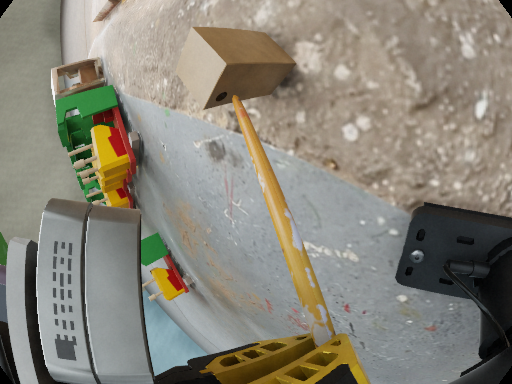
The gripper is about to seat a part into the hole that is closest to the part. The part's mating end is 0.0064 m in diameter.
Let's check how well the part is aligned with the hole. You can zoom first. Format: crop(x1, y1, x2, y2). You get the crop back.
crop(190, 50, 290, 150)
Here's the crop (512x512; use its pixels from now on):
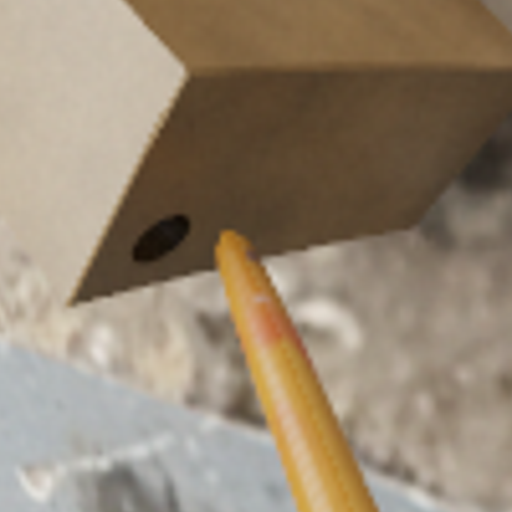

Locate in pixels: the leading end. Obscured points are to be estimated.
[228, 235]

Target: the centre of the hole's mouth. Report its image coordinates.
[161, 239]

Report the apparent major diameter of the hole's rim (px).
69

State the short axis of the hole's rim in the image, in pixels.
31

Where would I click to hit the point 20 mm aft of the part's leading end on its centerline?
[276, 356]

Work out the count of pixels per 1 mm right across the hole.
8.1

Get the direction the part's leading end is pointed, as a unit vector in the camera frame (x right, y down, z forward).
[-0.32, -0.90, 0.28]

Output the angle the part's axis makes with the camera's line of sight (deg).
48

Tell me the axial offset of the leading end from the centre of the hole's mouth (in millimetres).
6

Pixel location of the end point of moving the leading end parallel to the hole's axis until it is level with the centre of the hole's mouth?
[202, 204]

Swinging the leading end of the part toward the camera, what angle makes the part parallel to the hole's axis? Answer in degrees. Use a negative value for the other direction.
17

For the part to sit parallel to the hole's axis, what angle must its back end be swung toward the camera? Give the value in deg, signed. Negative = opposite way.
-17

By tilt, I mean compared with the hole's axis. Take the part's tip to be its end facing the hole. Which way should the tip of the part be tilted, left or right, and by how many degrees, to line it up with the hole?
Left, 12 degrees

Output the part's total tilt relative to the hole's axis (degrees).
21
